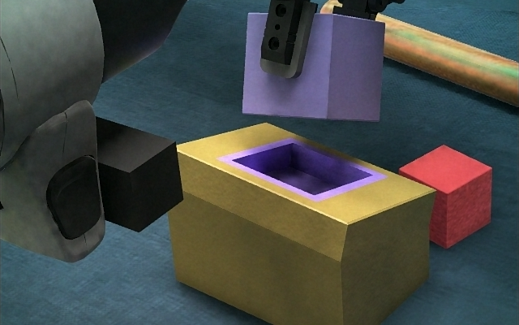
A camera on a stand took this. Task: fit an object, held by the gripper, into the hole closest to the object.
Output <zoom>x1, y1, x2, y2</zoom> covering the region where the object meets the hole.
<zoom>130, 0, 450, 320</zoom>
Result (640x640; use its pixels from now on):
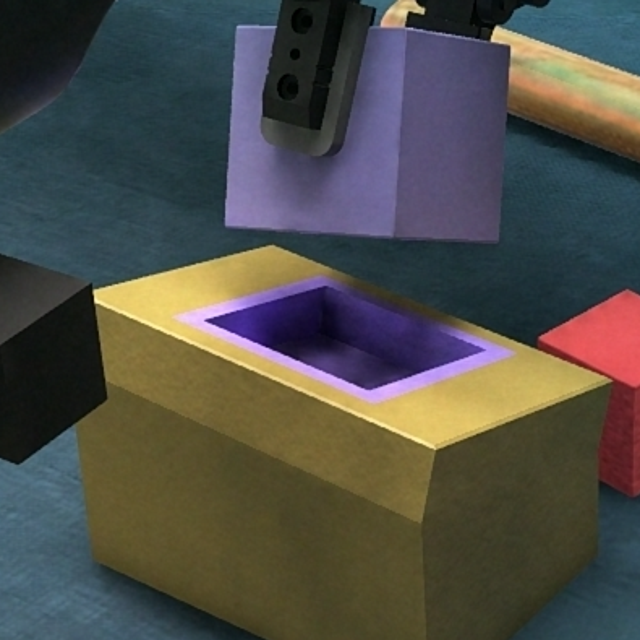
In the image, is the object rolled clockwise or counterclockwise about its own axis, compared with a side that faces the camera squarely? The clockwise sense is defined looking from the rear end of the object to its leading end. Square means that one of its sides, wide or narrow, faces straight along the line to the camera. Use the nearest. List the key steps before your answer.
Across its leading end, its midline runs from [281, 230] to [447, 241]
Square to the camera, that would run from [263, 229] to [462, 241]
So it's rolled about 33° clockwise
Answer: Clockwise
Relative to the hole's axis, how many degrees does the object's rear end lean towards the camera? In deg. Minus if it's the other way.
-17
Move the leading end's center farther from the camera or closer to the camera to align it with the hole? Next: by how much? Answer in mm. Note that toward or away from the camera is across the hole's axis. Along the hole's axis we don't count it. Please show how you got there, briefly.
Leading end at [362, 235], hole at [346, 335]
Gap along the axis ≈ 20.1 mm
Pushed straight in, it lands at [349, 310]
Its miss has a component of 24.7 px farther from the camera
Scale that way ≈ 1.33 px/mm
Offset = 24.7 / 1.33 = 18.6 mm
Answer: 18.6 mm closer
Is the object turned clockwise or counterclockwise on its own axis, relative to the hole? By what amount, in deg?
1 degree counterclockwise
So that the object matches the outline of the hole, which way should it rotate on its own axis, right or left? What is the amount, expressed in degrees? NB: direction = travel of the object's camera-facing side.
1 degree left
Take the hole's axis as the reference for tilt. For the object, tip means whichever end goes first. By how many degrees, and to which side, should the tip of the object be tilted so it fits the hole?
7° to the left
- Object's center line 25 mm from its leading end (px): [368, 135]
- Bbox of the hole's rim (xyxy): [202, 285, 487, 390]
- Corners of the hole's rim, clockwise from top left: [202, 320], [326, 285], [487, 350], [368, 390]
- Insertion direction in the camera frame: [-0.15, 0.93, 0.34]
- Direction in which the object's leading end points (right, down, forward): [-0.06, 1.00, 0.05]
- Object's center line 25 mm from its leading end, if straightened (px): [379, 140]
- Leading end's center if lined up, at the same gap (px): [359, 258]
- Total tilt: 18 degrees
